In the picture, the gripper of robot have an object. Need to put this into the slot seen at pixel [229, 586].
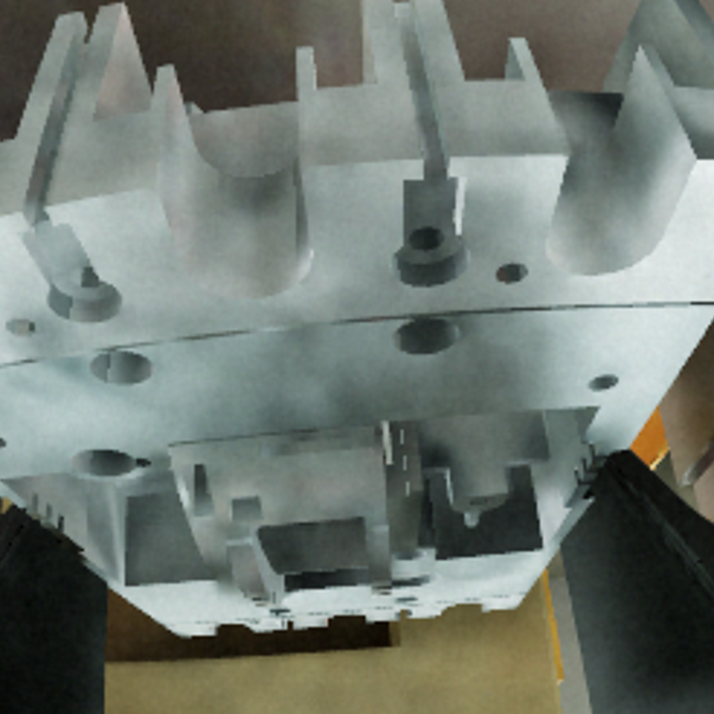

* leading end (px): [341, 556]
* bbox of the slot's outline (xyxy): [69, 509, 401, 664]
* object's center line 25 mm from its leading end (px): [333, 520]
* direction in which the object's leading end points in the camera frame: [0.00, 0.35, 0.94]
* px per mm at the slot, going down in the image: 4.3
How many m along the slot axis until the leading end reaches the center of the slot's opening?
Can't tell exactly when looking along the axis: probably 0.0000 to 0.0140 m. A look from the side would help.
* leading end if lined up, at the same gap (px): [226, 580]
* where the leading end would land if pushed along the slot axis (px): [340, 563]
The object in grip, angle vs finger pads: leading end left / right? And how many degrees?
1° right
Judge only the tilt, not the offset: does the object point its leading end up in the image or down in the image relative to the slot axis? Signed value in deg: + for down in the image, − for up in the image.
1
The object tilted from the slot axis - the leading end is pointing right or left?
right
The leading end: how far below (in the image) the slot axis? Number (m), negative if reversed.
-0.0065
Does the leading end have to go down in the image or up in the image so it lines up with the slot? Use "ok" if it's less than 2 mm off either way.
down
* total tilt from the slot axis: 7°
